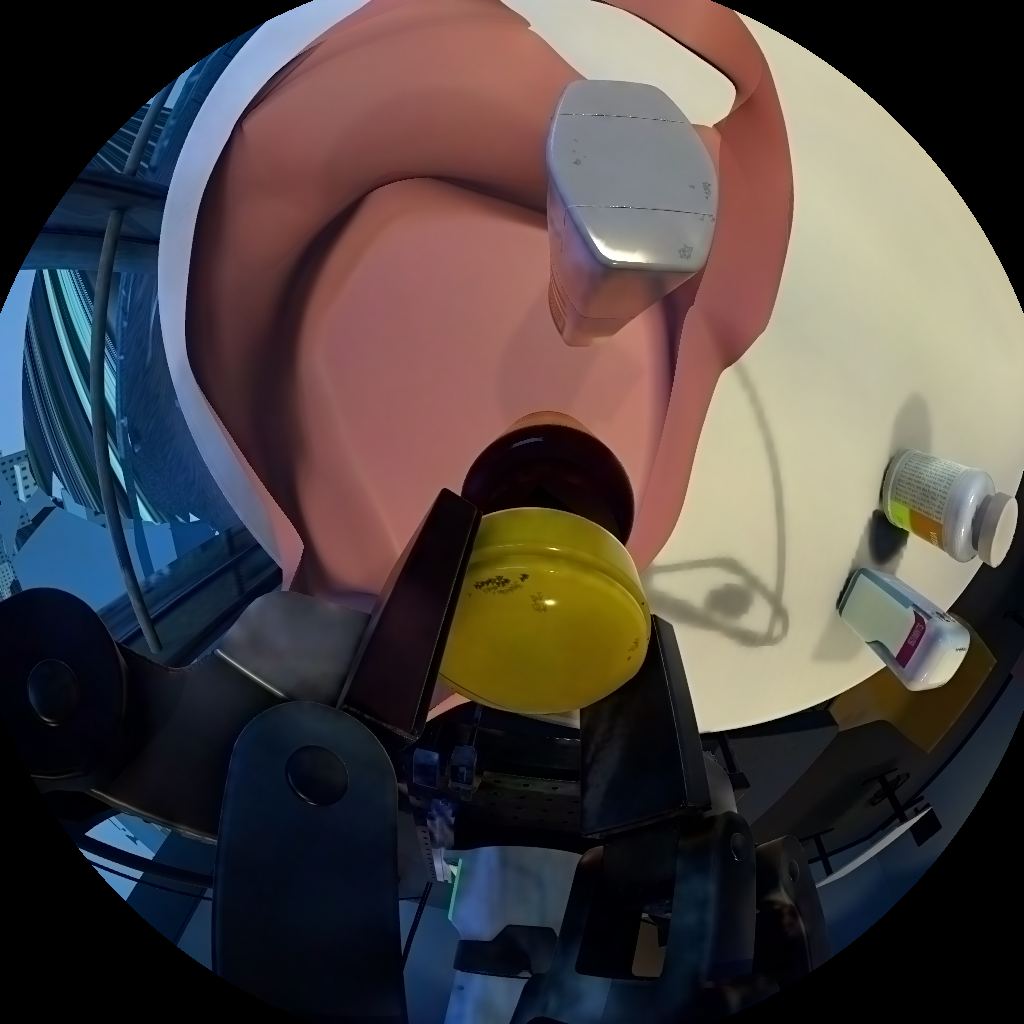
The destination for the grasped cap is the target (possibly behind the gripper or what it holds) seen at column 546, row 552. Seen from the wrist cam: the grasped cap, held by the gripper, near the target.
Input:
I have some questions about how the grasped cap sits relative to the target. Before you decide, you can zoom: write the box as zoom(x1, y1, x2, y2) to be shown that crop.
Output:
zoom(310, 390, 660, 740)
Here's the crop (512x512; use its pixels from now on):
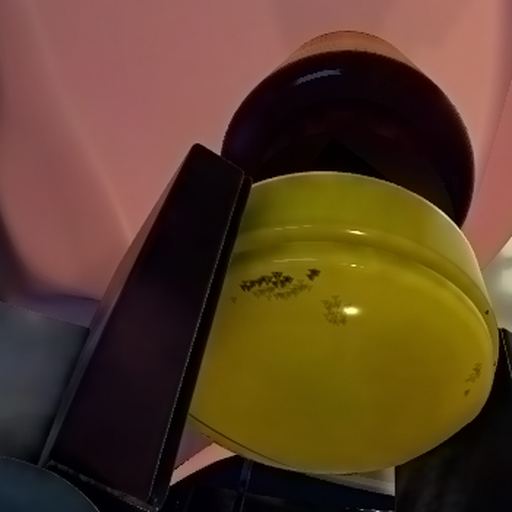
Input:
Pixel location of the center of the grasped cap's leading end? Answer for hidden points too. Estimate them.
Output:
[327, 305]
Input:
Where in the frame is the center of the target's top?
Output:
[346, 237]
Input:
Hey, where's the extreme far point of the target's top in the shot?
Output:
[340, 330]
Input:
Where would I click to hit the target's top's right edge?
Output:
[455, 241]
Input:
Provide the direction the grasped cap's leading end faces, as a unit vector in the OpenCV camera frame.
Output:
[0.10, -0.51, 0.86]
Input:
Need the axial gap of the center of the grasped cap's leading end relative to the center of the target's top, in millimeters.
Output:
10 mm
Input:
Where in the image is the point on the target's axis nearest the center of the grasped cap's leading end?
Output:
[345, 270]
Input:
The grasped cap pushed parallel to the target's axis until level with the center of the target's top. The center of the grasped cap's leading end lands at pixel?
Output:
[330, 269]
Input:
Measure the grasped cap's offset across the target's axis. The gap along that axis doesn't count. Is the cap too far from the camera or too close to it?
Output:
Too far from the camera, by 5 mm.
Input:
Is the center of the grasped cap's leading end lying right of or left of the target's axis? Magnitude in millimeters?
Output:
Left, 2 mm
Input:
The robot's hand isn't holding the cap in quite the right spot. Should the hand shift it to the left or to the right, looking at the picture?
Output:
It should shift it to the right.
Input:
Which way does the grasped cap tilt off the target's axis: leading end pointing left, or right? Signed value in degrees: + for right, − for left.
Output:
0
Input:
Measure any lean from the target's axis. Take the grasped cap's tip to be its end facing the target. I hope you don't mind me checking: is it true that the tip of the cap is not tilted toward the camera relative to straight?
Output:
No
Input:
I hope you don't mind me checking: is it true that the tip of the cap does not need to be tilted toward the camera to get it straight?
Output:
Yes
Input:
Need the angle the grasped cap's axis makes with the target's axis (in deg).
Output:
13 degrees
